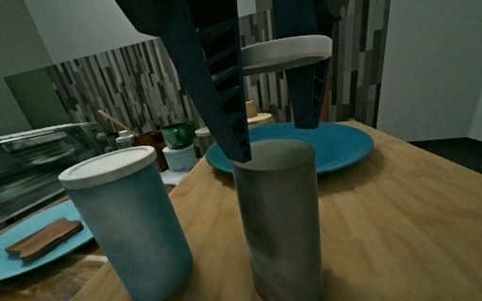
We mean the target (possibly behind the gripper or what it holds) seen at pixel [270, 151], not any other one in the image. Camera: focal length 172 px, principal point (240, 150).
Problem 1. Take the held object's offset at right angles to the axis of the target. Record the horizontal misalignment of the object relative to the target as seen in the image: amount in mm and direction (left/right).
3.5 mm right
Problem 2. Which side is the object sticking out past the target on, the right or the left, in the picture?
right
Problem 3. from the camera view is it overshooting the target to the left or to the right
to the right
